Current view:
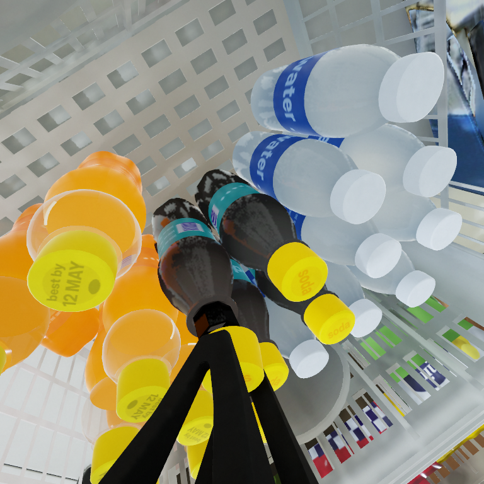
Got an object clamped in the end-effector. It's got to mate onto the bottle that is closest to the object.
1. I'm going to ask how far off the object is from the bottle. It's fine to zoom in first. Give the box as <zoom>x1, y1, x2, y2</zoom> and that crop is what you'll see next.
<zoom>190, 260, 300, 370</zoom>
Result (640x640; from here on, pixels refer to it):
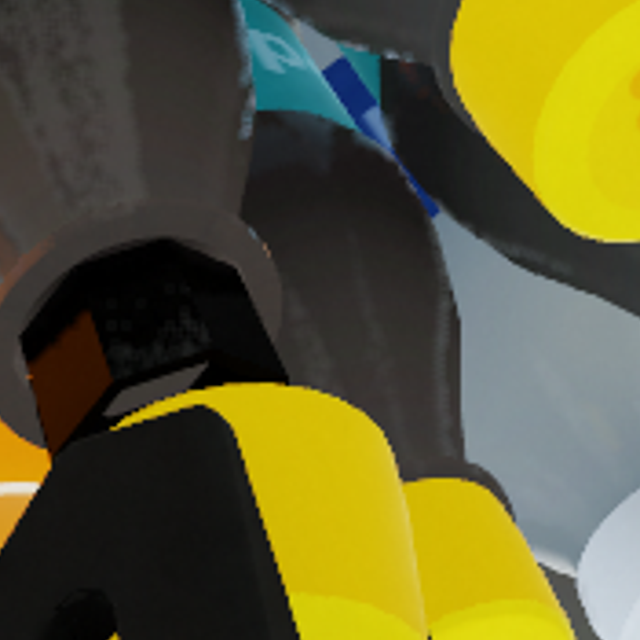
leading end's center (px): (234, 487)
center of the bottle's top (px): (178, 451)
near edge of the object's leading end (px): (194, 389)
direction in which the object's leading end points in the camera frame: [-0.12, -0.57, 0.82]
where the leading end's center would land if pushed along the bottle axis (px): (212, 433)
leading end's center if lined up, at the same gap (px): (198, 507)
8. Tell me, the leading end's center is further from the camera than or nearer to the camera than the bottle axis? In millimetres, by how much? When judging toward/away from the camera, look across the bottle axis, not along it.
0.4 mm nearer
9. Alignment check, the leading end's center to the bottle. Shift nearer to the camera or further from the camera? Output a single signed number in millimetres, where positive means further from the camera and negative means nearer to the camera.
+0.4
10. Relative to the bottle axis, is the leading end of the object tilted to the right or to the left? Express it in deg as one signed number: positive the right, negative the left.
+14
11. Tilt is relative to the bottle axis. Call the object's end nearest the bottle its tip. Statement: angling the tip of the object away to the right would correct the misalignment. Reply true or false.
false
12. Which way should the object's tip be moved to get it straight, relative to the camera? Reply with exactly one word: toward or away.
away
